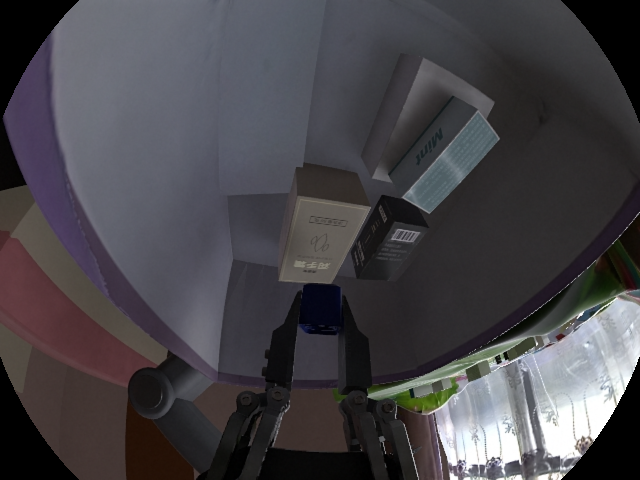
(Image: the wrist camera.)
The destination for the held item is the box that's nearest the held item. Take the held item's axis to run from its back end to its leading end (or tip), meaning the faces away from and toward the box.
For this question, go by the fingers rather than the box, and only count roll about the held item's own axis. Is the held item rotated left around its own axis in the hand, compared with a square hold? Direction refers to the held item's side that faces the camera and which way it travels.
yes
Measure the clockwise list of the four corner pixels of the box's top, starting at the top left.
[298, 195], [372, 207], [330, 284], [277, 281]
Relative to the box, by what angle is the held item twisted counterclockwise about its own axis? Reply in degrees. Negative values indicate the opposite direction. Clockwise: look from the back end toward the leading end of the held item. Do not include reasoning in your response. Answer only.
+17.2
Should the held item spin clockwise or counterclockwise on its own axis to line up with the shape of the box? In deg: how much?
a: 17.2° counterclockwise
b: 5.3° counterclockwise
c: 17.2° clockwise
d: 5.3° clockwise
c
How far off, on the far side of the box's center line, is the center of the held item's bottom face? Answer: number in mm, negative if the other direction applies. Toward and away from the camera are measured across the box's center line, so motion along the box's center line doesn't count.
+0.2
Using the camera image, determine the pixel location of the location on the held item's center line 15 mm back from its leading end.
[321, 315]
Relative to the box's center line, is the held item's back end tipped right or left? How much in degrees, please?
left, 10.6°
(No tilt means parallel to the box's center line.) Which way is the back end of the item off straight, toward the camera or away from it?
Away from the camera, by 12.5°.
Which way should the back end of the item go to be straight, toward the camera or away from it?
Toward the camera, by 12.5°.
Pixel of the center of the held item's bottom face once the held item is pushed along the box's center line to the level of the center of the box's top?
[317, 250]
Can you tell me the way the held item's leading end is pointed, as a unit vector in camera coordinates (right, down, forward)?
[0.07, -0.87, 0.49]
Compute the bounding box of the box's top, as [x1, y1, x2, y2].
[277, 195, 372, 284]
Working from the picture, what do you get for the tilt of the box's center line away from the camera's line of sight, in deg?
50.3°
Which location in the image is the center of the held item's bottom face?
[322, 293]
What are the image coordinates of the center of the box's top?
[318, 250]
